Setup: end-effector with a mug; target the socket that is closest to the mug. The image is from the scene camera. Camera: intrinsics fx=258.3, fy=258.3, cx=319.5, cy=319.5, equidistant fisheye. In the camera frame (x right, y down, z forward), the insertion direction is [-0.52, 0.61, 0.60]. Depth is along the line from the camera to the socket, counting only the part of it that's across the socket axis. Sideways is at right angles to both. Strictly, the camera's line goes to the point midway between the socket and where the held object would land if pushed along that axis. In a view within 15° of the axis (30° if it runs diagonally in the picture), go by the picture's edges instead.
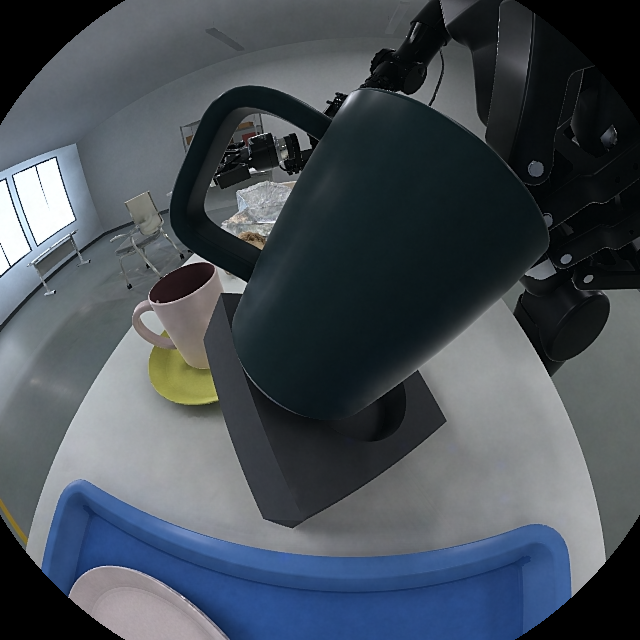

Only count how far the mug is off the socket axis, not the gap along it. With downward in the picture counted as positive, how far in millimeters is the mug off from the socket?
-25.1 mm
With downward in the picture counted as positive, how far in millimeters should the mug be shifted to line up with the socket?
+25.1 mm
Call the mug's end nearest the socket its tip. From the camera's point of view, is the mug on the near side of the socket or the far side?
The near side.
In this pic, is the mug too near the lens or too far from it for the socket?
Too near
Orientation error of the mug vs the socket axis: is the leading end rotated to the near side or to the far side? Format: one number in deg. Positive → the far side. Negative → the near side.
-4
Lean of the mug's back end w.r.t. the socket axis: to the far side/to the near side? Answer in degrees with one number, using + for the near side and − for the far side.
-4
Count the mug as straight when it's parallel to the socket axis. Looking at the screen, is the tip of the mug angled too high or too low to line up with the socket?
Too low
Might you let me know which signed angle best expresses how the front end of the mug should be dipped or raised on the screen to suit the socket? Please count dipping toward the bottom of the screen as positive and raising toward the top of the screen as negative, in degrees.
-4°
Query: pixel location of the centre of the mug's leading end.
(304, 352)
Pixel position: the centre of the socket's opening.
(355, 372)
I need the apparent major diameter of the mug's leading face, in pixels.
148 px
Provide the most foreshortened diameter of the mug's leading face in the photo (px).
98 px
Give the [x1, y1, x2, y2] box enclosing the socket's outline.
[291, 315, 406, 441]
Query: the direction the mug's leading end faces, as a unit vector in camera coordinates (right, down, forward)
[-0.52, 0.67, 0.53]
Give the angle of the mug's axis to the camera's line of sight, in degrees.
50°
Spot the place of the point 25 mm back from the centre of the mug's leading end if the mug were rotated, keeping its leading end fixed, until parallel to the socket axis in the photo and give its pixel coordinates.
(333, 321)
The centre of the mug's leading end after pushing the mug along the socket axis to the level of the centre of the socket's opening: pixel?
(299, 357)
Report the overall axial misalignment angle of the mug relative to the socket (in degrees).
6°
